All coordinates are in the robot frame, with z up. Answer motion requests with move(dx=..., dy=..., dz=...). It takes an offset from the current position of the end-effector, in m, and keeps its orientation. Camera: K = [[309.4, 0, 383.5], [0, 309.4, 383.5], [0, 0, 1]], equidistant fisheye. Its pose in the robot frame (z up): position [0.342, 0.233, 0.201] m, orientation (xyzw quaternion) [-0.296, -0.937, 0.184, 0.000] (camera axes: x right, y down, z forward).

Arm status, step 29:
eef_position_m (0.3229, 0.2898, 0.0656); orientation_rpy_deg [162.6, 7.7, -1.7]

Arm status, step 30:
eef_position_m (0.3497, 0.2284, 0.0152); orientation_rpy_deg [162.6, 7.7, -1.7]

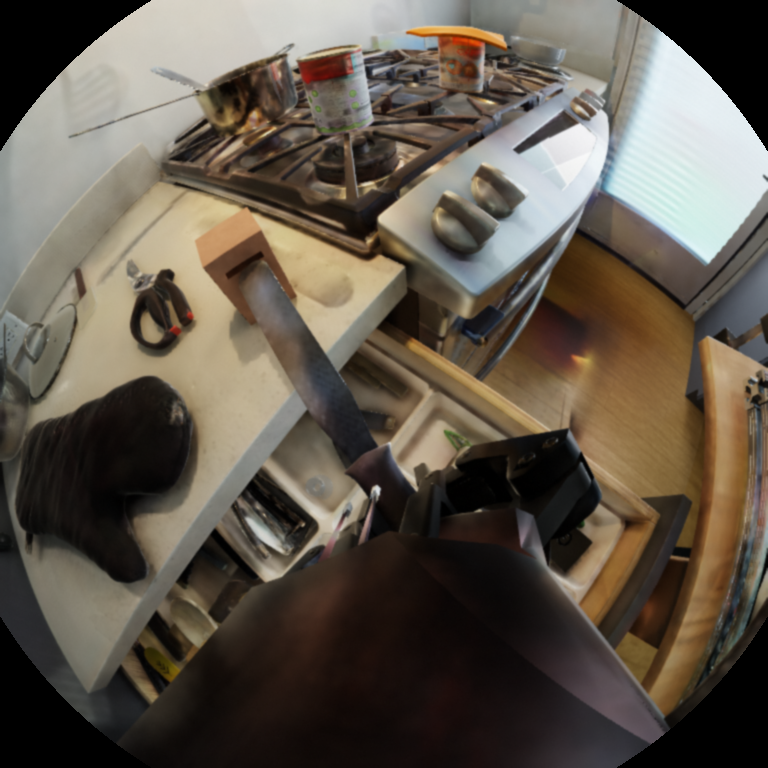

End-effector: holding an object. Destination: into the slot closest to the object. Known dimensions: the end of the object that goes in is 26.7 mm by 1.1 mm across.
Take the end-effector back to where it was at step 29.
move(dx=-0.0268, dy=0.0614, dz=0.0504)
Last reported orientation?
[162.6, 7.7, -1.7]
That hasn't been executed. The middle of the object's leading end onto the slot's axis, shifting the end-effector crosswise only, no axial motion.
move(dx=0.0017, dy=0.0000, dz=0.0016)
